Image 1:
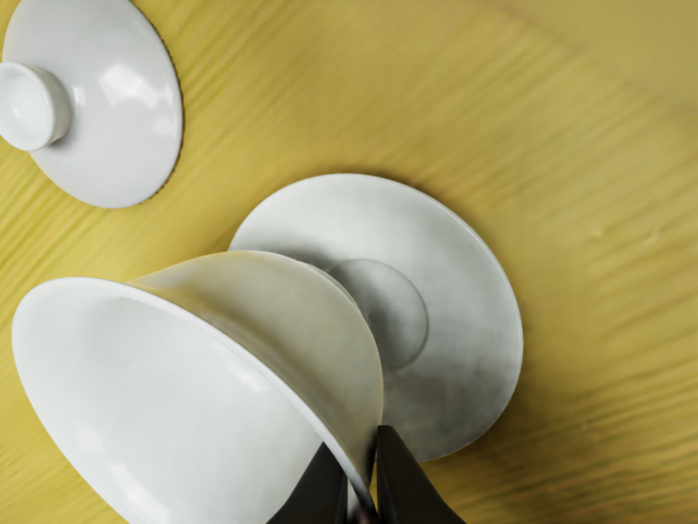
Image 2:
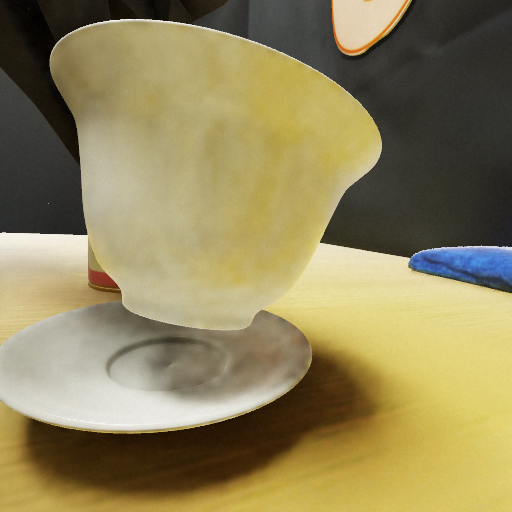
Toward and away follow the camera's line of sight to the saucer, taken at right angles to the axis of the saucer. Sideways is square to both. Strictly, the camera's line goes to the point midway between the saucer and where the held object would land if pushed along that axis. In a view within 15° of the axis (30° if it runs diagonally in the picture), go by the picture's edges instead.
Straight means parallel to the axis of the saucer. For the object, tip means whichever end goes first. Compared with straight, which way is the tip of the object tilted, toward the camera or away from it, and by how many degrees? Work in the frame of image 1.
Toward the camera, 12°

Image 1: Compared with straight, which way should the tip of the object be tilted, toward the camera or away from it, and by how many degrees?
Away from the camera, 12°

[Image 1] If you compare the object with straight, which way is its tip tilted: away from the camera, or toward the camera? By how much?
Toward the camera, 12 degrees

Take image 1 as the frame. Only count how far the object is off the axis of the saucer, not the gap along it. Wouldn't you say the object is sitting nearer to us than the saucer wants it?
Yes

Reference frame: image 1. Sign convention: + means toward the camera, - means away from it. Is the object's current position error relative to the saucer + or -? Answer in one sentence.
The error is +.

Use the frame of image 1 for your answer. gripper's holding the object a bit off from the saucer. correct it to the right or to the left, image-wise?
to the right

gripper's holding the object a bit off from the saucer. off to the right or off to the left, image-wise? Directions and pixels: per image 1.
to the left
